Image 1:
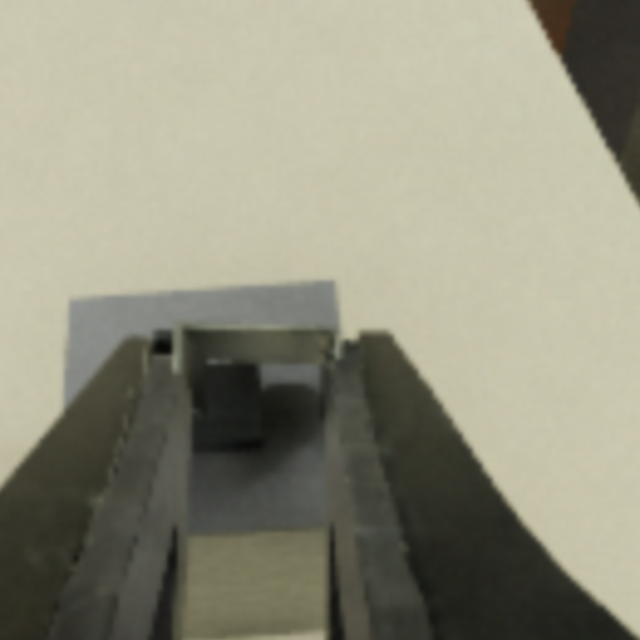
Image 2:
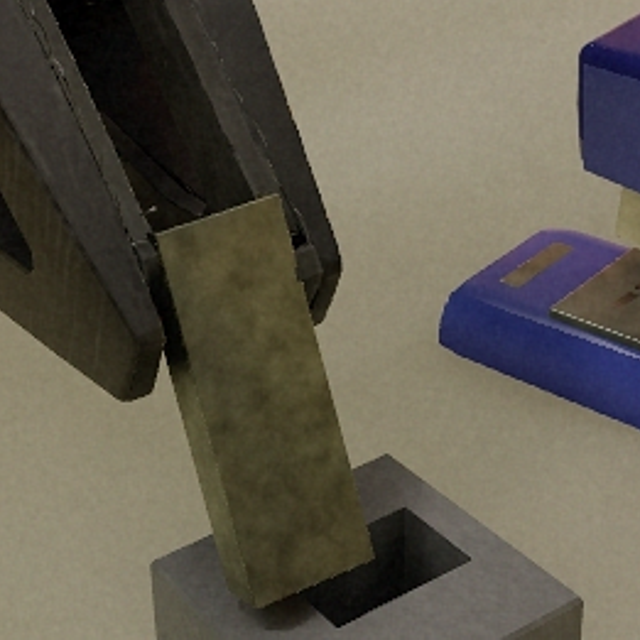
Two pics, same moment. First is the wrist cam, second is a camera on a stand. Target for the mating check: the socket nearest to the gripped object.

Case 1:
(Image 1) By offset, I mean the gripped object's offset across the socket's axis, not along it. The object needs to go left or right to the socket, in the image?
Left
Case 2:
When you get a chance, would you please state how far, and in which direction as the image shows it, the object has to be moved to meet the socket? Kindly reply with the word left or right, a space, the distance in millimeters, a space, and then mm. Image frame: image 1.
left 8.3 mm
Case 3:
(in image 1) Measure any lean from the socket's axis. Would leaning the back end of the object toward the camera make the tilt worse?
Yes
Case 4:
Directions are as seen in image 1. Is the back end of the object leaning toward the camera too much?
Yes
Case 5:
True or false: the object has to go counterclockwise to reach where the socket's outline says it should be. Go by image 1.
True.
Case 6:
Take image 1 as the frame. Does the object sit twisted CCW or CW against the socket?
It sits twisted 6° CW.
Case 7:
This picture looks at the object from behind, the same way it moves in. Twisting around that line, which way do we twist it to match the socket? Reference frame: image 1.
Counterclockwise.
